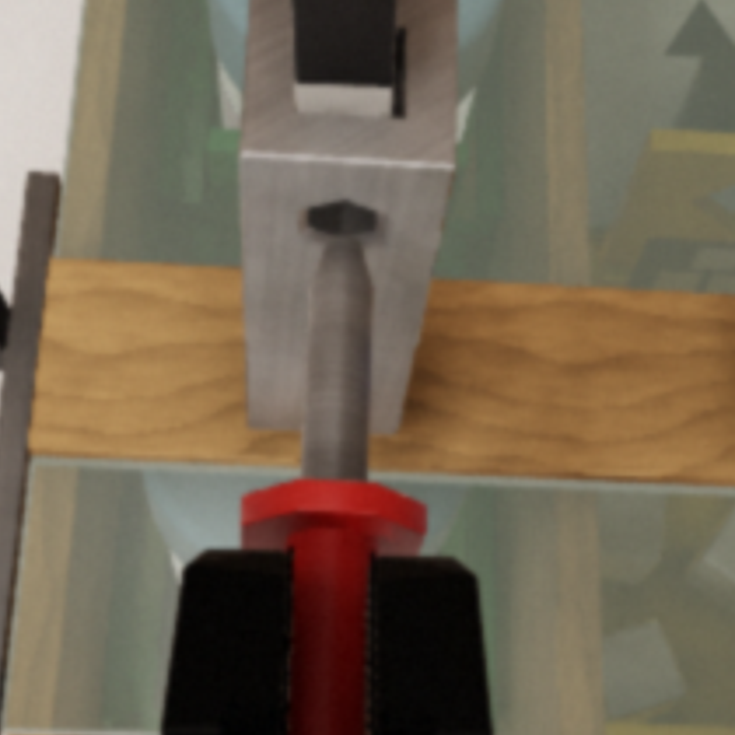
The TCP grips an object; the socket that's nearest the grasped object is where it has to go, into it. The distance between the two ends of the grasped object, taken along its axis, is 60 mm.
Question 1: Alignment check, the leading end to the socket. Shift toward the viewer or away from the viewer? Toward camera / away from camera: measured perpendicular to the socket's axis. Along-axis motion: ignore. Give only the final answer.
Away
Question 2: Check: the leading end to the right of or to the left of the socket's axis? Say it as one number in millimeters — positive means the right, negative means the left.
0.2
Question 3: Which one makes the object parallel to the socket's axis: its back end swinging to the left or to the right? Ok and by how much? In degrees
0°
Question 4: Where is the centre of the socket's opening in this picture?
[342, 224]
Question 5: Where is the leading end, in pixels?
[343, 242]
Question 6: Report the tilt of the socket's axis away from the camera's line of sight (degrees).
61
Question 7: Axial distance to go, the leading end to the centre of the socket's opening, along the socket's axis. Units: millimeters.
4.5 mm
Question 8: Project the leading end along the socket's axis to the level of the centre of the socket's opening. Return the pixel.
[345, 200]
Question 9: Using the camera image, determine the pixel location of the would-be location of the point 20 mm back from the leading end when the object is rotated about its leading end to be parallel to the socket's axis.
[336, 438]
